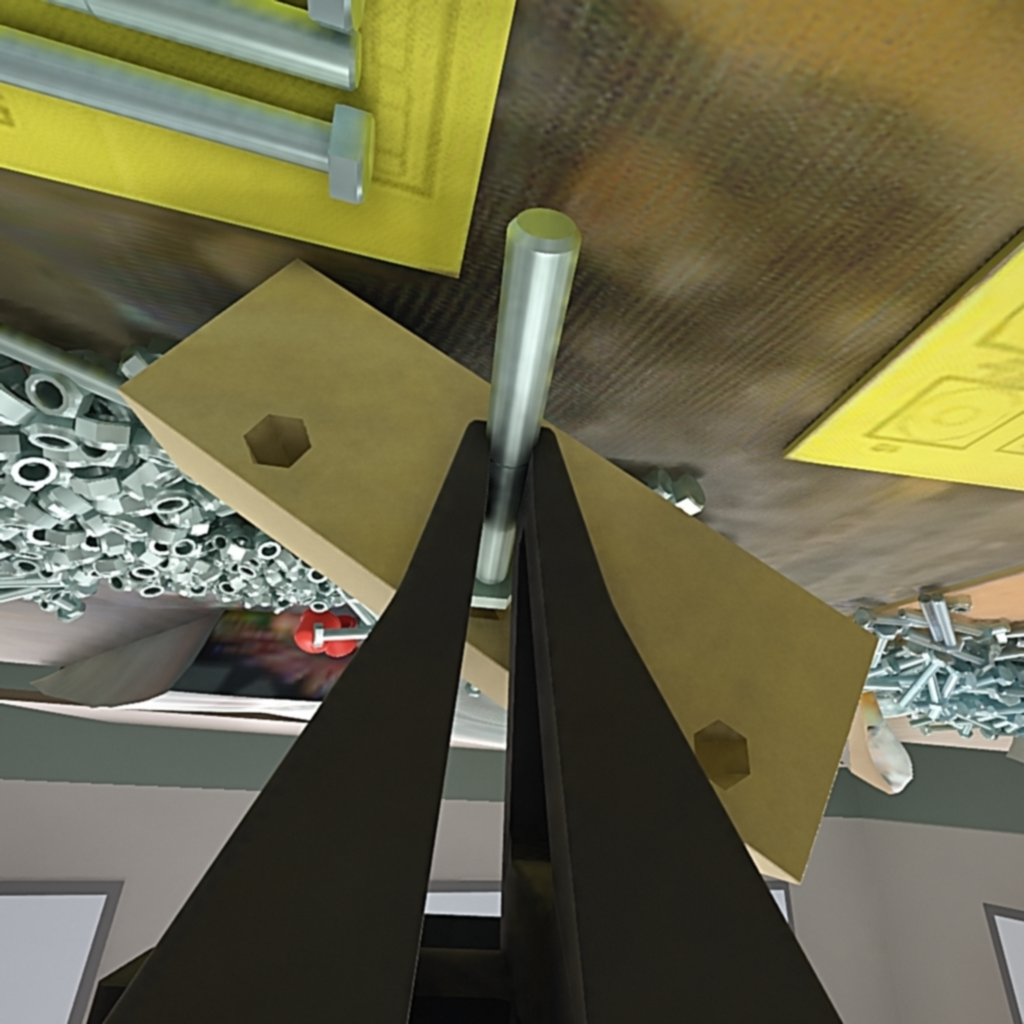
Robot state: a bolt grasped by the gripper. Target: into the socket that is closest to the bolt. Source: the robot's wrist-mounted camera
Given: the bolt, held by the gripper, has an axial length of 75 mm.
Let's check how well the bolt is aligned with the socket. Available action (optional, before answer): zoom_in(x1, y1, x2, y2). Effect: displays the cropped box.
zoom_in(320, 410, 650, 740)
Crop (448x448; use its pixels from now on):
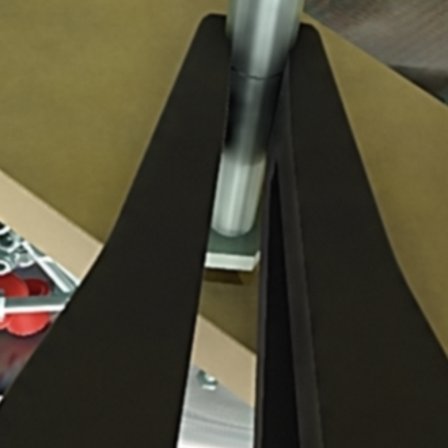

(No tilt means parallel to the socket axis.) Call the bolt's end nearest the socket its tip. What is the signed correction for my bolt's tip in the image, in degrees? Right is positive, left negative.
-5.8°

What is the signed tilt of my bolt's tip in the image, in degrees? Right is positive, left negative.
5.8°

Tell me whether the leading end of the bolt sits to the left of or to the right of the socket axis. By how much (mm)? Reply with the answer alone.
0 mm

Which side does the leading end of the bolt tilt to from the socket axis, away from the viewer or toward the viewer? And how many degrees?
8.9 degrees toward

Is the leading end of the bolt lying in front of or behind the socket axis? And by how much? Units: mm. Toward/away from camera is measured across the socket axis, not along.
0 mm
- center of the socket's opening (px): [227, 242]
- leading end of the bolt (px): [228, 232]
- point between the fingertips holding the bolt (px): [255, 43]
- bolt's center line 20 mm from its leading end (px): [240, 161]
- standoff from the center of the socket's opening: 5 mm
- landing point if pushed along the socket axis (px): [224, 242]
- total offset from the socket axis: 0 mm
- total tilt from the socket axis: 10.7 degrees
